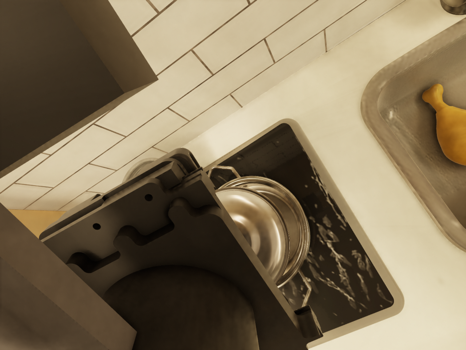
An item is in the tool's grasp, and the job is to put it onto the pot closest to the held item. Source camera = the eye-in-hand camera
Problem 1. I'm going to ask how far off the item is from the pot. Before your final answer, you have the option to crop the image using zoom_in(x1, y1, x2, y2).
zoom_in(110, 100, 350, 340)
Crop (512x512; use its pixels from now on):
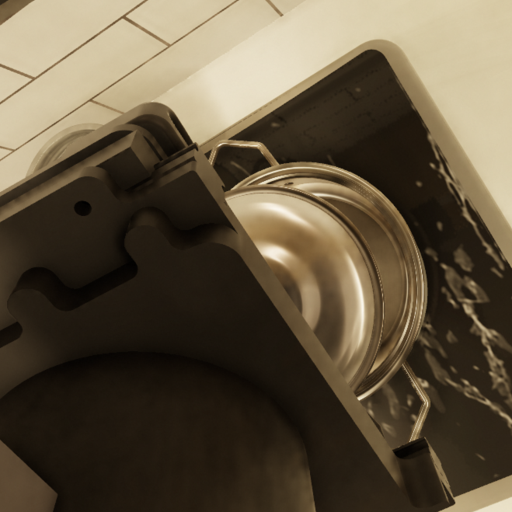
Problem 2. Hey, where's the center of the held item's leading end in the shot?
[263, 303]
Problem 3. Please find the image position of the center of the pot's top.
[297, 283]
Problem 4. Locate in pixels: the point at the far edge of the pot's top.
[188, 301]
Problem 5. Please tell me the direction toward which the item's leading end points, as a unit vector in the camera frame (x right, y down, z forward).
[0.25, 0.17, 0.95]
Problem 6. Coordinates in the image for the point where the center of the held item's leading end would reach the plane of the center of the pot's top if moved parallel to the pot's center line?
[279, 300]
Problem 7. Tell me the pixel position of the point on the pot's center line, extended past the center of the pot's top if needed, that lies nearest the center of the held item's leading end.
[283, 285]
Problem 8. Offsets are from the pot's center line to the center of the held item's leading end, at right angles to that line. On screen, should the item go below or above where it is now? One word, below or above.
above
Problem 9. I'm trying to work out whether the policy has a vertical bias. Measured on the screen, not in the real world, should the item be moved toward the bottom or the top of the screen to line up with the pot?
Top
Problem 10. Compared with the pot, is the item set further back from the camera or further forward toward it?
Further back
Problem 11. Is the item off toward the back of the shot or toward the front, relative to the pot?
Toward the back
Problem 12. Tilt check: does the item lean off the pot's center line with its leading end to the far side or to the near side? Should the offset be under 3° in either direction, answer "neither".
far side
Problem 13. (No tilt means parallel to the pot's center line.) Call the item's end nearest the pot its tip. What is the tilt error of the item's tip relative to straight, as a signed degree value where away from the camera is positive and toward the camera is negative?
+7°
